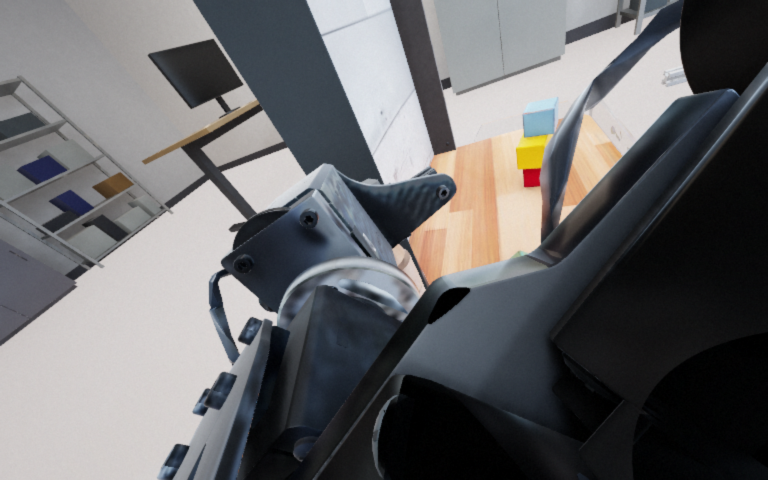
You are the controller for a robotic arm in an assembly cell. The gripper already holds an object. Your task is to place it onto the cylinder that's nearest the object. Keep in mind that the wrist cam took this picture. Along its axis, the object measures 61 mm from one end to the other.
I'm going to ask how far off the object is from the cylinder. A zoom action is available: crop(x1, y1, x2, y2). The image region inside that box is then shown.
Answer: crop(350, 210, 450, 310)
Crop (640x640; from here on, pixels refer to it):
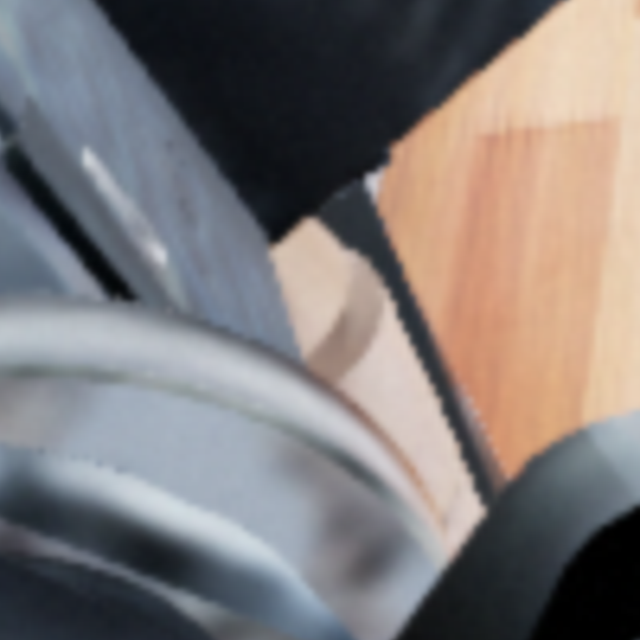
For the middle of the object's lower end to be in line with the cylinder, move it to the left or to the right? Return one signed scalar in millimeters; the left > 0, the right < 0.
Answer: 0
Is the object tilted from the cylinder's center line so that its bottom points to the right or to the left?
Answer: Right
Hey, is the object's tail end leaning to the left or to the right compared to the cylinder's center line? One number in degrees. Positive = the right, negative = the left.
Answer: -7.2
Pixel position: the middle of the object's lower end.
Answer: (257, 310)
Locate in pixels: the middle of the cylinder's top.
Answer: (269, 328)
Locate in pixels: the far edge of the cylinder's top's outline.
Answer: (232, 261)
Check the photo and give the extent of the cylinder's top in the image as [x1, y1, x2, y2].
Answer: [157, 240, 384, 423]
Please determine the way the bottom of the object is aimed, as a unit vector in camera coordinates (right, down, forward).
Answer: [0.49, 0.66, 0.57]
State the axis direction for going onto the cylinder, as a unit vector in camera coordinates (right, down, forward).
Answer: [0.38, 0.71, 0.59]
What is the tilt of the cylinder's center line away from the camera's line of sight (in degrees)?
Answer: 48.8 degrees
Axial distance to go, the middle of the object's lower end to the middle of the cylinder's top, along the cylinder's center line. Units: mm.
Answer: 3 mm
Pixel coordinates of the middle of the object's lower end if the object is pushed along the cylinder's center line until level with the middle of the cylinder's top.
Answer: (268, 329)
